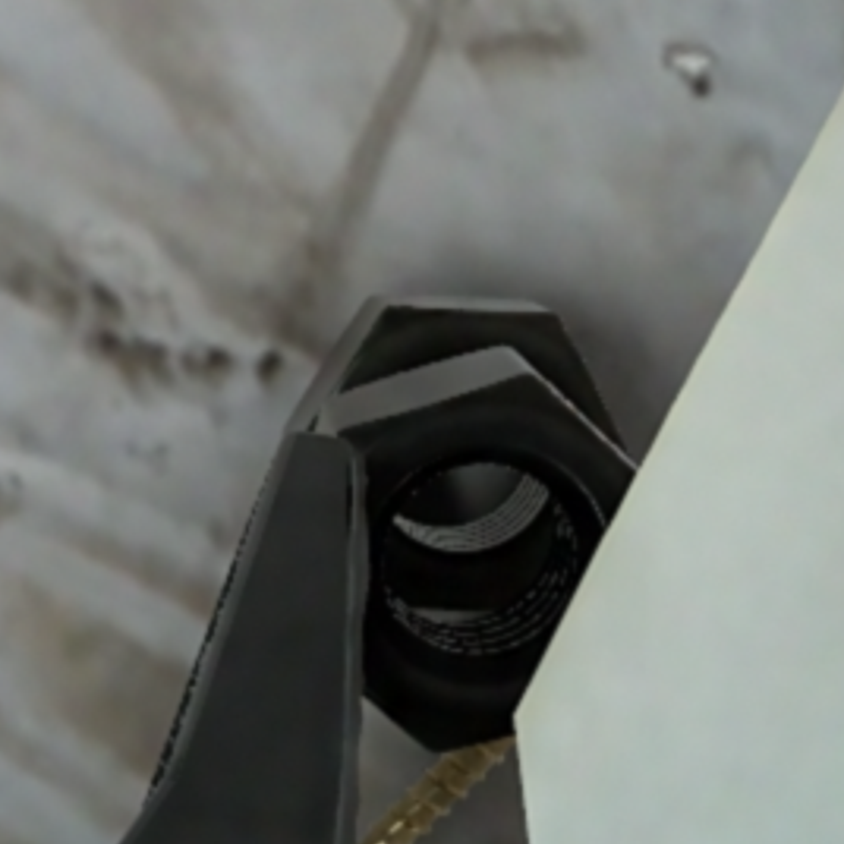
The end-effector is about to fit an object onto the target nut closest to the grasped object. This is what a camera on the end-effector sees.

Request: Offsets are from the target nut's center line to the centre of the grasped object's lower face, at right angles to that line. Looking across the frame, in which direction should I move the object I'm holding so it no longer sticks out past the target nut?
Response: To the right.
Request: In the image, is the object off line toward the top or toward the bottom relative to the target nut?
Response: Toward the bottom
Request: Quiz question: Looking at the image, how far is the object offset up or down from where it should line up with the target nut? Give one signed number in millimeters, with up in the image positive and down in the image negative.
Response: -2.3 mm
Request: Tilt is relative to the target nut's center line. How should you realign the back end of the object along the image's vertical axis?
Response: Tilt it up
